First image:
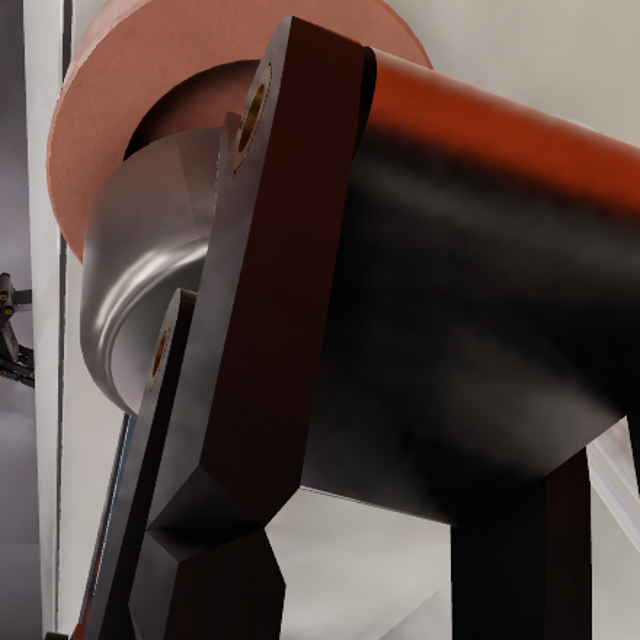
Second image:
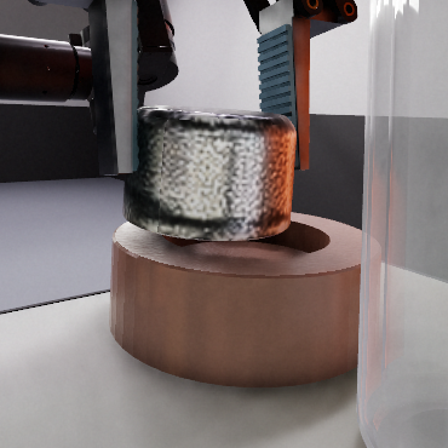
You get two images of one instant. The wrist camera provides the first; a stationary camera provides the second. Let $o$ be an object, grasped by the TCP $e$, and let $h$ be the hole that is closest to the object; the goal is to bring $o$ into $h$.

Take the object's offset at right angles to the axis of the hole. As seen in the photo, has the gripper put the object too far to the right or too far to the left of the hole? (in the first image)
It has put it too far to the left.
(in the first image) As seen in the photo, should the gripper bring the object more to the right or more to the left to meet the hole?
It should bring it more to the right.
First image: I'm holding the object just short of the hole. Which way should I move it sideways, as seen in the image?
Right.
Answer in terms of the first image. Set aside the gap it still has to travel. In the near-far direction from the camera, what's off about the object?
It's too far from the camera.
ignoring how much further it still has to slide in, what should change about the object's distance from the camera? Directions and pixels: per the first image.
make it closer
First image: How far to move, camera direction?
9 mm toward the camera.
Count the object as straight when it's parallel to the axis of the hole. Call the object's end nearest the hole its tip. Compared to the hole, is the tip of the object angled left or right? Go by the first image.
Left.
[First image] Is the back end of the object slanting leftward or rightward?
It slants rightward.
